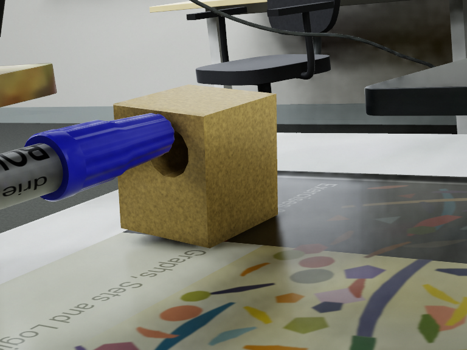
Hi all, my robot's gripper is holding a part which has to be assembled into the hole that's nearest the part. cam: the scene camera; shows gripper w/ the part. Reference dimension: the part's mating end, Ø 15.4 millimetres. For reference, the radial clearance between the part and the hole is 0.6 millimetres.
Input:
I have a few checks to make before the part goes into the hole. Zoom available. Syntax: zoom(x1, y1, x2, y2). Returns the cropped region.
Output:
zoom(70, 20, 260, 210)
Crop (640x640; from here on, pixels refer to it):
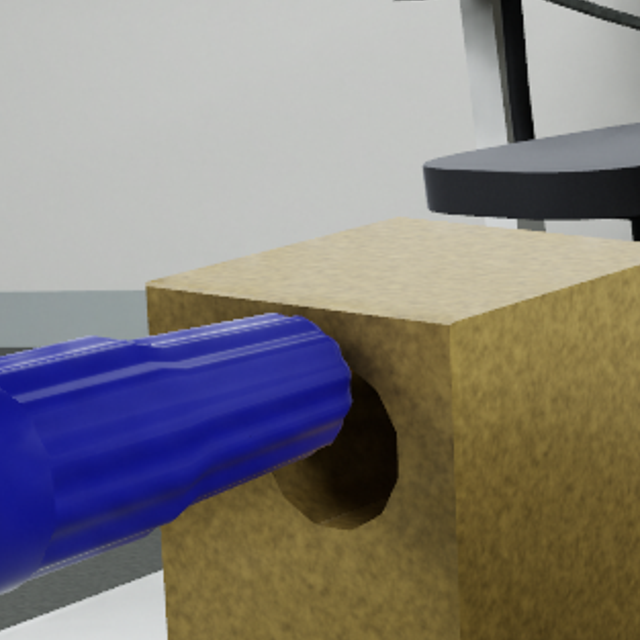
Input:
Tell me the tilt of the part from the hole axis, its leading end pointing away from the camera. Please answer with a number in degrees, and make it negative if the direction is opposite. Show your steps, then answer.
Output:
If it were straight, the part would be seen about 42° from end-on
It's seen about 42° from end-on
Its tail end leans 42 - 42 = 0°
Final answer: 0
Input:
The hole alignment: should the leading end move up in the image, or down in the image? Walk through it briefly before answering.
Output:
Leading end at (303, 380), hole at (329, 444)
Gap along the axis ≈ 1.0 mm
Pushed straight in, it lands at (310, 378)
Its miss has a component of 68.2 px up in the image
Scale that way ≈ 10.55 px/mm
Offset = 68.2 / 10.55 = 6.5 mm
Final answer: Down
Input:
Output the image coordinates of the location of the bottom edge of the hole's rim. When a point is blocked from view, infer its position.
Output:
(357, 529)
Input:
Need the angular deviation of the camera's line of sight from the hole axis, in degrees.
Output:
42 degrees
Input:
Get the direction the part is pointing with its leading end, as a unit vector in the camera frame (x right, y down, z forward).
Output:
[0.57, -0.23, 0.79]
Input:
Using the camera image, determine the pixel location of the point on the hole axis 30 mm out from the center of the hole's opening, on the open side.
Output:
(112, 518)
